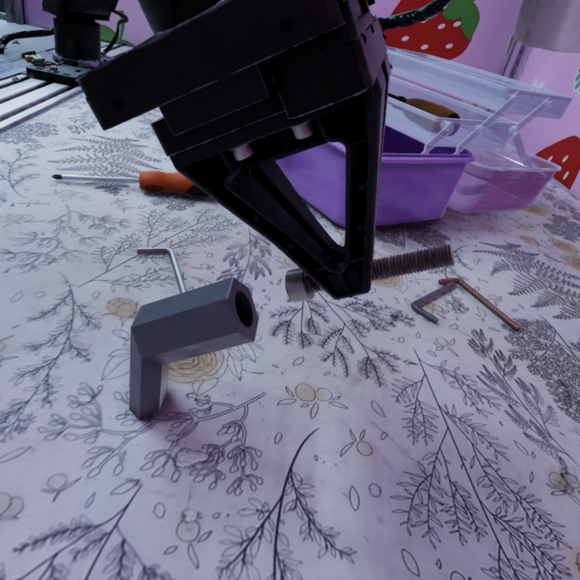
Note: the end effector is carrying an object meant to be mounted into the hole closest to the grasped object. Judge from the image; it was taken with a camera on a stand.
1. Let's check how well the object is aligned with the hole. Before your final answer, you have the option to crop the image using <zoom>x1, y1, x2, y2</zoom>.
<zoom>210, 200, 460, 450</zoom>
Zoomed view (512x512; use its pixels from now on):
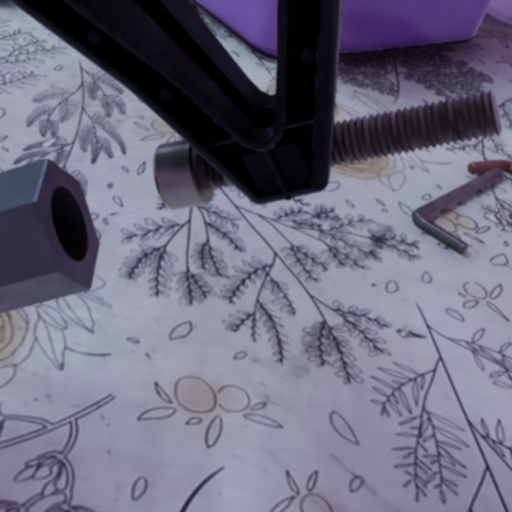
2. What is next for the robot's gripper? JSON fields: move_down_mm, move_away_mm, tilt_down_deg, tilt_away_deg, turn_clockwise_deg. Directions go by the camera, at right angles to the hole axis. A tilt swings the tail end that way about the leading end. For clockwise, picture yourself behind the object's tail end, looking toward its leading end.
{"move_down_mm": 3.5, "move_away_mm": -3.7, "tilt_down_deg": -5, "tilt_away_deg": 3, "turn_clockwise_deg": 0}
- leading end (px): (164, 177)
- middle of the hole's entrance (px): (70, 223)
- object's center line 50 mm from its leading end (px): (424, 126)
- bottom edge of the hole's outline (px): (80, 261)
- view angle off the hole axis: 67°
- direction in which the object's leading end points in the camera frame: [-0.92, 0.18, 0.34]
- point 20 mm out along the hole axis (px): (162, 196)
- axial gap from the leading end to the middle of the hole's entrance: 20.4 mm
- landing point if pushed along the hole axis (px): (72, 205)
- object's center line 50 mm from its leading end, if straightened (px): (419, 102)
